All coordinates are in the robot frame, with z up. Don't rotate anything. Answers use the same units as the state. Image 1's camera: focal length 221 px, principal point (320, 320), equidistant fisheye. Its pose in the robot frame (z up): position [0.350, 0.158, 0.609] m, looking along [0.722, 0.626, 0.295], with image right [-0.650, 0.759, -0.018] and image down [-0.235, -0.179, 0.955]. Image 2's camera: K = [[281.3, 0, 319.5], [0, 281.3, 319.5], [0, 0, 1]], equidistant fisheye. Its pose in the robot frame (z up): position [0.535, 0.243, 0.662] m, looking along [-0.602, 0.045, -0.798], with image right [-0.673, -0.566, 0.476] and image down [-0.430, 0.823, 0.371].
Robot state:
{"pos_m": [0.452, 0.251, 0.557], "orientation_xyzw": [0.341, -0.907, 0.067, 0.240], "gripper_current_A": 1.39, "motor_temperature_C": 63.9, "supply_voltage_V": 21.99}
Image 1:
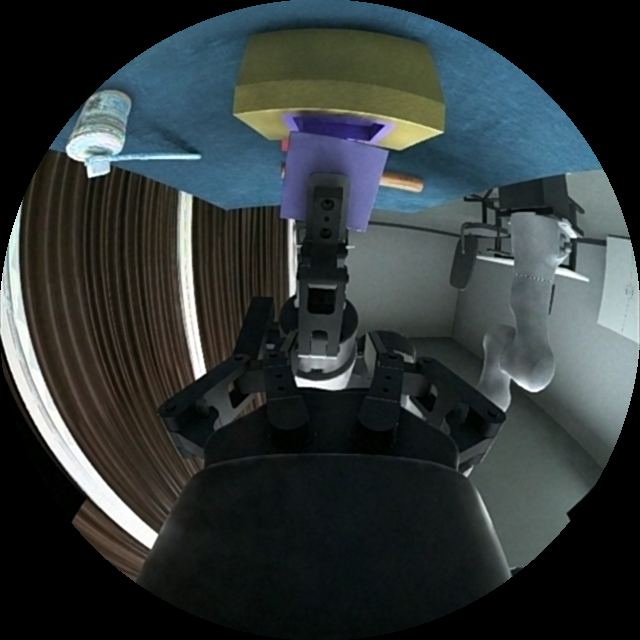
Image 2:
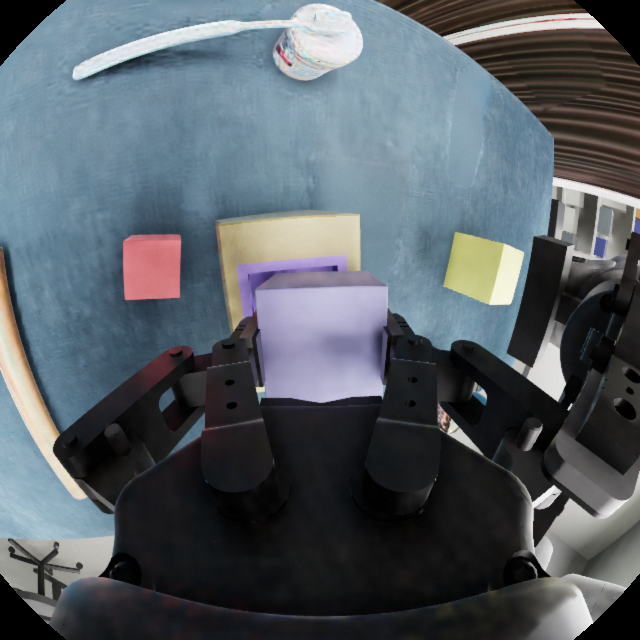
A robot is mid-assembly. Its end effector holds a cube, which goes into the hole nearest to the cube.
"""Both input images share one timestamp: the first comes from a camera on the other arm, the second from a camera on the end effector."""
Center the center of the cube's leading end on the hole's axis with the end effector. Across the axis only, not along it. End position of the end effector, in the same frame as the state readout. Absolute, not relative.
[0.462, 0.259, 0.553]
